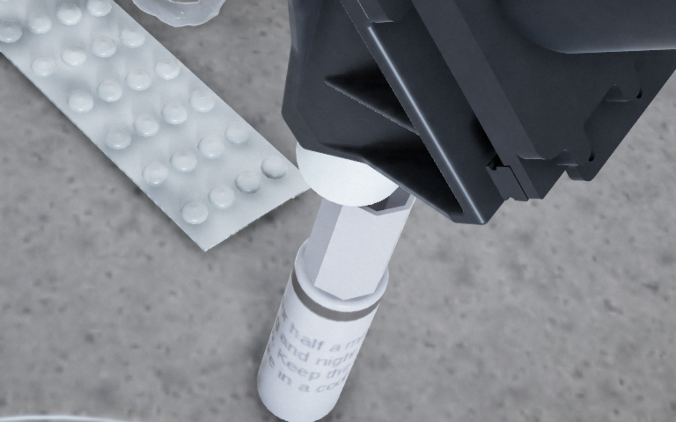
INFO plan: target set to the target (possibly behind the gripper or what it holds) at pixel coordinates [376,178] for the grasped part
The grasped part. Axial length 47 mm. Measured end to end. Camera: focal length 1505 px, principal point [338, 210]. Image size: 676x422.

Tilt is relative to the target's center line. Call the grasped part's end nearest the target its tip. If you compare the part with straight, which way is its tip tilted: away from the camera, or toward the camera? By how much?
Away from the camera, 6 degrees

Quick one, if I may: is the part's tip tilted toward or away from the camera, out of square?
Away

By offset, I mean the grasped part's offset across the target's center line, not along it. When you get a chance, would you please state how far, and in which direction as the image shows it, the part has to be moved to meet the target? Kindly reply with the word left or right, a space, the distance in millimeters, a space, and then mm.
right 8.2 mm
